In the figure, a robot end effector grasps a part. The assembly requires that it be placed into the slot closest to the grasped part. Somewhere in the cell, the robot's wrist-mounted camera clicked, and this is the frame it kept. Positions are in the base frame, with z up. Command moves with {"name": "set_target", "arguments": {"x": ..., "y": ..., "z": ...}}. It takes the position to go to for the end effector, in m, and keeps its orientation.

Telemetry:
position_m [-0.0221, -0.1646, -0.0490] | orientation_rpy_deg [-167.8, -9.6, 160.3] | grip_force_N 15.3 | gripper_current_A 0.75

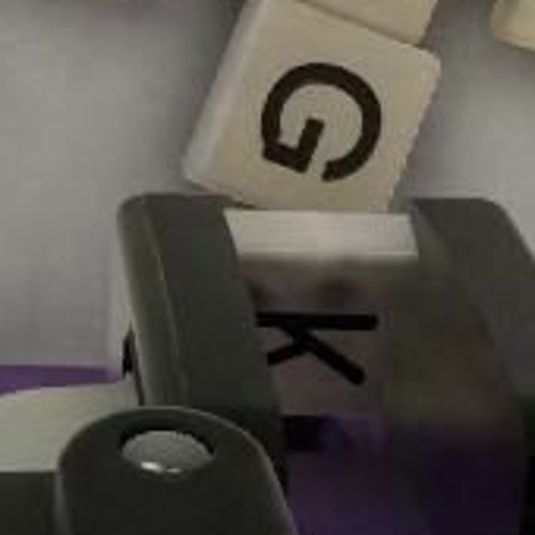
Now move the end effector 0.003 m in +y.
{"name": "set_target", "arguments": {"x": -0.0221, "y": -0.1616, "z": -0.0490}}

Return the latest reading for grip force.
15.3 N
